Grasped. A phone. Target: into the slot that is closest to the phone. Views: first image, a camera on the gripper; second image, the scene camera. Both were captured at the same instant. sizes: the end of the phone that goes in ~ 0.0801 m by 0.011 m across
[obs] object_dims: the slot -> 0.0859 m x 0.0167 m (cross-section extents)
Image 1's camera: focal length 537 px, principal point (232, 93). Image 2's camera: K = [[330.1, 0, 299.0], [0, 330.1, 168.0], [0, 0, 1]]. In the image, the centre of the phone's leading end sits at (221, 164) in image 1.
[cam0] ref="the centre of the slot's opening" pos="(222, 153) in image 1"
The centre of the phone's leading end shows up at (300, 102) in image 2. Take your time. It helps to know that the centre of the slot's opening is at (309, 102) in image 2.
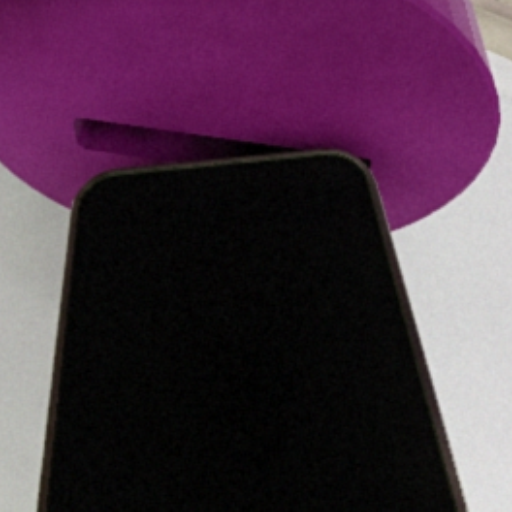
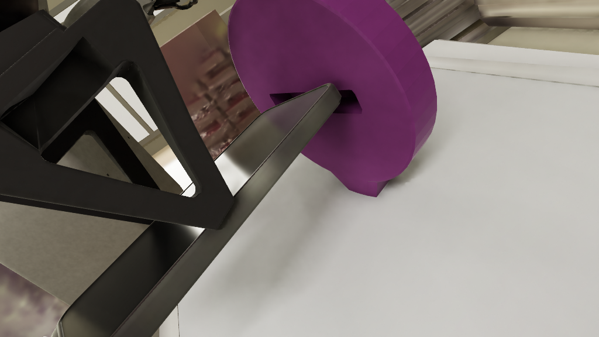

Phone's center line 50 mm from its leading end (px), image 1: (237, 360)
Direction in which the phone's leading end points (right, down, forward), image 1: [-0.08, -0.78, 0.62]
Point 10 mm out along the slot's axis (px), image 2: (300, 112)
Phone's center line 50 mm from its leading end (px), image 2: (253, 153)
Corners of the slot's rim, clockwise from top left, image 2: (268, 93), (352, 89), (364, 113), (279, 111)
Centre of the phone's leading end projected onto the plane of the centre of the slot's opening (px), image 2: (306, 96)
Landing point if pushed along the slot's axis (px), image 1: (223, 145)
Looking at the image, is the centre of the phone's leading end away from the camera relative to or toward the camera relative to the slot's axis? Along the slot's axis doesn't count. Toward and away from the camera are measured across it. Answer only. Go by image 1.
Toward
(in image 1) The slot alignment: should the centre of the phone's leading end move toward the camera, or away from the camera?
Away
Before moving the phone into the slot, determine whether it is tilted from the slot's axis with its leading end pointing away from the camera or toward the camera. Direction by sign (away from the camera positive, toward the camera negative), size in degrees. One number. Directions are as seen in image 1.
+1
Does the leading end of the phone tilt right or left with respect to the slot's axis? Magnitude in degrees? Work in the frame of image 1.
Left, 10 deg
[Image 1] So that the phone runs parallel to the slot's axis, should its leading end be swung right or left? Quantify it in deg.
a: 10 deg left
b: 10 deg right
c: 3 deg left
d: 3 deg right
b
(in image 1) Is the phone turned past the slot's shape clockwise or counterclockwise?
counterclockwise
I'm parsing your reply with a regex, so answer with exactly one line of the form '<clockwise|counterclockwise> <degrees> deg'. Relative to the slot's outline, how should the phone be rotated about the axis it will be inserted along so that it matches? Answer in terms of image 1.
clockwise 10 deg
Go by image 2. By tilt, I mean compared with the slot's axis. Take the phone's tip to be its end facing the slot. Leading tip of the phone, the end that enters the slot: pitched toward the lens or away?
Away
